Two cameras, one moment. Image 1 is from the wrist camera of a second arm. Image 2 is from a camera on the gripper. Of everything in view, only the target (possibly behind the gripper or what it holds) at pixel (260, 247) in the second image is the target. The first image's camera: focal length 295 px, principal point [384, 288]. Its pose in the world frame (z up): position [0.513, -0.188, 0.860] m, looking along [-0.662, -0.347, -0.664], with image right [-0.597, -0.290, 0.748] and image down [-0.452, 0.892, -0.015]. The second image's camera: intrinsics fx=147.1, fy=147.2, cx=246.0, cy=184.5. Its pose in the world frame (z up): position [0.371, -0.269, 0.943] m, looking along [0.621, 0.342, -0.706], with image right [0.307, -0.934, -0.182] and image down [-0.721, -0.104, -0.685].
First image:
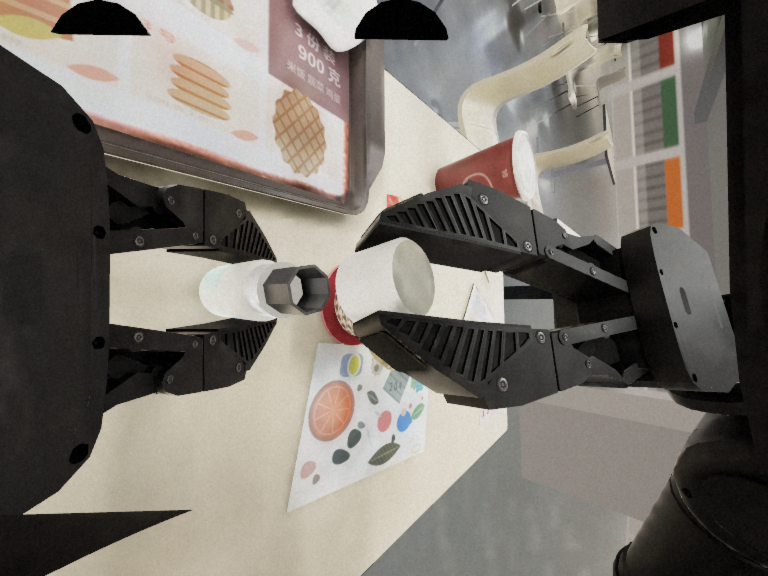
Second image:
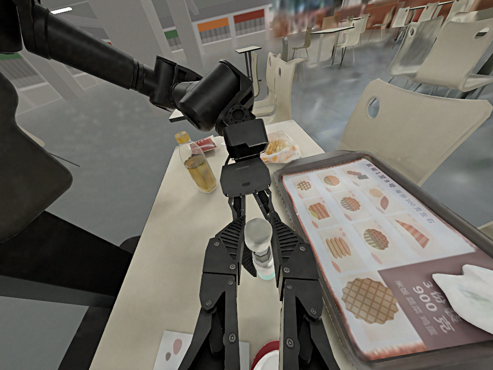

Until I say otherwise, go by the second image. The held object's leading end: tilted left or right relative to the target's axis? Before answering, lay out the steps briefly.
Leading end at [257, 238]
20 mm back along its center line: [258, 231]
If it were straight, that would be at [255, 231]
The difference has a component of 2.8 px right
At about 0.92 px/mm, that's 2.8 / 0.92 = 3.0 mm
Its back end leans asin(3.0 / 20) = 9° that way, so its leading end points left
Answer: Left

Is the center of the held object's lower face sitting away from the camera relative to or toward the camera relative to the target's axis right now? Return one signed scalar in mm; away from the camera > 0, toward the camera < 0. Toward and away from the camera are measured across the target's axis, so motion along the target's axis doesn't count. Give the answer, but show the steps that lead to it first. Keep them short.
The second image: leading end at [257, 238], target at [260, 247]
The first image: leading end at [363, 289], target at [310, 289]
Let g be the gap along the axis, d the offset away from the second image's camera, and s the offset to the right in the second image
s ≈ -0.5 mm
In the second image it looks 10.1 mm out along the axis: 0.37 g + 0.93 d = 10.1
In the first image it looks 21.1 mm out along the axis: 0.57 g - 0.82 d - 0.05 s = 21.1
Solving: g = 33.5 mm, d = -2.4 mm
Answer: -2.4

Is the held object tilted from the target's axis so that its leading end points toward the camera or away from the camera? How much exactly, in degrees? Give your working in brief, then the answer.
Leading end at [257, 238]
20 mm back along its center line: [258, 231]
If it were straight, that would be at [255, 231]
The difference has a component of 1.2 px toward the camera
At about 0.86 px/mm, that's 1.2 / 0.86 = 1.4 mm
Its back end leans asin(1.4 / 20) = 4° that way, so its leading end points away from the camera
Answer: Away, 4°
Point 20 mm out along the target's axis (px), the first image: [337, 288]
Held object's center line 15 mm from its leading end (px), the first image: [392, 282]
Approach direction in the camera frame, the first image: [-0.75, 0.02, 0.66]
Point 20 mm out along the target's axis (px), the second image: [258, 241]
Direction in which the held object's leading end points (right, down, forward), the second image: [0.02, 0.67, 0.74]
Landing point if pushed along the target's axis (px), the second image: [260, 249]
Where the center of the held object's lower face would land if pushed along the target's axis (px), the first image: [314, 290]

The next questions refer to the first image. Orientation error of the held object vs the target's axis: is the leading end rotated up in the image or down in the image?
Down

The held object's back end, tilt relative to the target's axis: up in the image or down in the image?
Up
